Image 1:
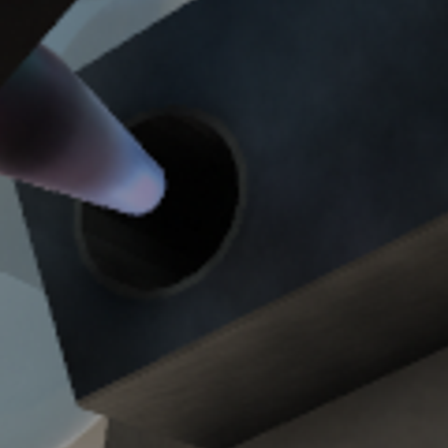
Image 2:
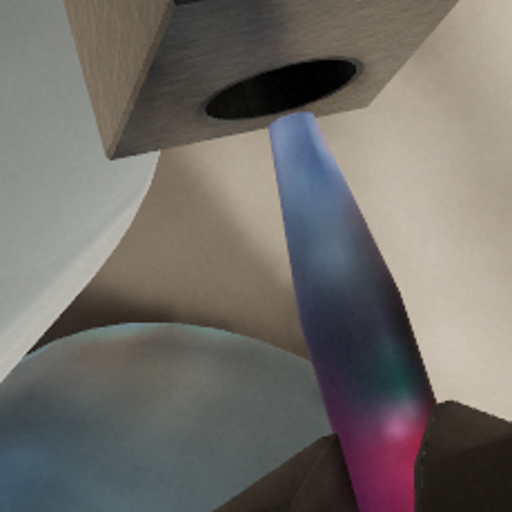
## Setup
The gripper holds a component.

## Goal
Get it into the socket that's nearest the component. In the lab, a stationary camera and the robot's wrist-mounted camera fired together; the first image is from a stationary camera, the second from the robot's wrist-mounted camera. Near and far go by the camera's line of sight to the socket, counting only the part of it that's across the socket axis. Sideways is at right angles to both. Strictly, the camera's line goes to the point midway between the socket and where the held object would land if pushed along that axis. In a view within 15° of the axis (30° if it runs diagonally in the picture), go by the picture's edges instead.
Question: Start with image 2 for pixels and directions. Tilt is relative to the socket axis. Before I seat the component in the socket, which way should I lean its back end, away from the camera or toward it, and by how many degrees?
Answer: Away from the camera, by 3 degrees.
